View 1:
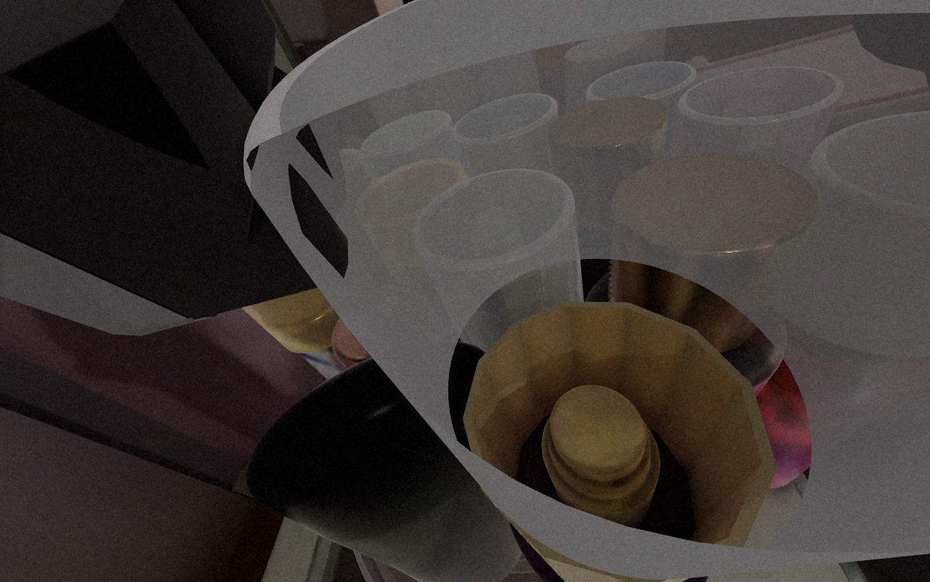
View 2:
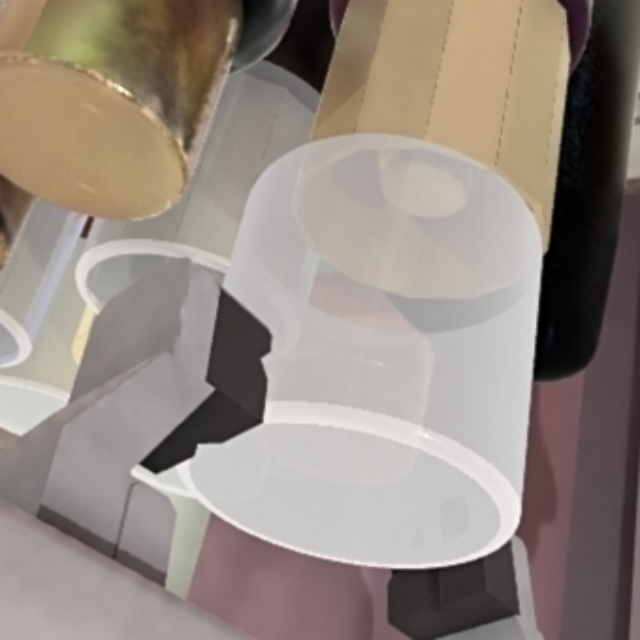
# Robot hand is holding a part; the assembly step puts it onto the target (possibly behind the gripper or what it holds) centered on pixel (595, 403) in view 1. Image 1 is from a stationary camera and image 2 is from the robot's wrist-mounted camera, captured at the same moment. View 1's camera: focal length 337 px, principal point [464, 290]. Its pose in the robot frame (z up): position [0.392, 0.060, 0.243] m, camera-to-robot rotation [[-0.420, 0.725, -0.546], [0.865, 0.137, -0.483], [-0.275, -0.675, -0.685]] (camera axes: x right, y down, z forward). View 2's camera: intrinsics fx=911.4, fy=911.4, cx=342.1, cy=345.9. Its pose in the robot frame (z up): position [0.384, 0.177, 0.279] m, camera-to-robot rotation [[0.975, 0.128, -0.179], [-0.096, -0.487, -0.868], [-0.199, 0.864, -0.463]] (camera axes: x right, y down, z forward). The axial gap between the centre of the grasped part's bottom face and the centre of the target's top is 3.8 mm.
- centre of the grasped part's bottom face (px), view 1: [601, 371]
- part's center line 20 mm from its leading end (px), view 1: [617, 286]
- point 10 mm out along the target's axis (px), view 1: [594, 370]
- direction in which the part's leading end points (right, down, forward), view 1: [0.21, 0.64, 0.74]
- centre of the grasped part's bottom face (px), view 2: [390, 245]
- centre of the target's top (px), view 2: [416, 229]
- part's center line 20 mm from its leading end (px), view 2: [370, 345]
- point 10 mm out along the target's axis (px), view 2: [406, 280]
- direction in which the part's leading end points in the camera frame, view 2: [0.18, -0.82, 0.54]
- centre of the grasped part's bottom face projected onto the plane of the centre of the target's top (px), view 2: [394, 226]
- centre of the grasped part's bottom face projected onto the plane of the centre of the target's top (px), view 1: [601, 383]
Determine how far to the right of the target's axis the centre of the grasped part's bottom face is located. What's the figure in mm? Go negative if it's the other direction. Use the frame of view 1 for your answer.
1.0
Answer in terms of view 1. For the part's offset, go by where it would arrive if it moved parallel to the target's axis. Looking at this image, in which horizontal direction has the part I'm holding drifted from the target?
To the right.
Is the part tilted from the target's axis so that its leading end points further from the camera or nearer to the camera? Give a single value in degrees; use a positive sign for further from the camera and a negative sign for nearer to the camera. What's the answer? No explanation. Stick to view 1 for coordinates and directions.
2
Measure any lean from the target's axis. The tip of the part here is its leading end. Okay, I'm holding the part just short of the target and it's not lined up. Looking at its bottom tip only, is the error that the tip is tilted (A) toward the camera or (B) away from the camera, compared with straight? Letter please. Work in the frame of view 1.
B
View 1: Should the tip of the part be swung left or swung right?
It should be swung right.
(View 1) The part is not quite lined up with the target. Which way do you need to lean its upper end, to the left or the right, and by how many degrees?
To the left, 4°
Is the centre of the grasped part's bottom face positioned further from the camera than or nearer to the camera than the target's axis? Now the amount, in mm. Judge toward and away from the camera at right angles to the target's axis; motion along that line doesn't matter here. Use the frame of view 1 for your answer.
3.4 mm further
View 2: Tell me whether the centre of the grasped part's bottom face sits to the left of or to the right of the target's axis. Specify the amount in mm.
3.6 mm left
